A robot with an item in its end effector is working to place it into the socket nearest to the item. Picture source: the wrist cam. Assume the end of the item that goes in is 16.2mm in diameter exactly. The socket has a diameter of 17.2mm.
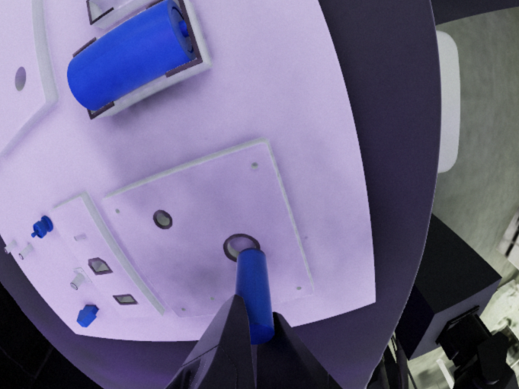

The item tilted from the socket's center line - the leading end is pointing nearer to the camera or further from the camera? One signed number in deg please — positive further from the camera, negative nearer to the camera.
1
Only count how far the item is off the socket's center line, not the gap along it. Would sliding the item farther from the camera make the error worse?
No
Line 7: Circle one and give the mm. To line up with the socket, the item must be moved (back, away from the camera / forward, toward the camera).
Back, away from the camera, 1.8 mm
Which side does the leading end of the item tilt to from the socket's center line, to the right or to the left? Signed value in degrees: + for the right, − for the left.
-2
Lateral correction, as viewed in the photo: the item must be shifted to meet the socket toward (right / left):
Left
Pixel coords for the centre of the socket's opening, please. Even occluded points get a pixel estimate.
[241, 248]
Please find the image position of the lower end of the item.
[251, 258]
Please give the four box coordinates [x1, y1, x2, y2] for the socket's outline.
[227, 237, 256, 259]
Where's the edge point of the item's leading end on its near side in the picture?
[252, 247]
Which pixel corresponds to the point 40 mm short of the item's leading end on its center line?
[253, 316]
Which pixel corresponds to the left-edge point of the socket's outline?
[227, 247]
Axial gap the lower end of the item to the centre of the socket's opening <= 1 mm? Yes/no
no
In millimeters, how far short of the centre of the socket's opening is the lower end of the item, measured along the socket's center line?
10.6 mm
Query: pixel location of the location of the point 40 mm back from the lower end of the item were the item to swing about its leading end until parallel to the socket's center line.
[249, 317]
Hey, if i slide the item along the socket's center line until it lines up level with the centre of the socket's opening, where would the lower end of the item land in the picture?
[252, 247]
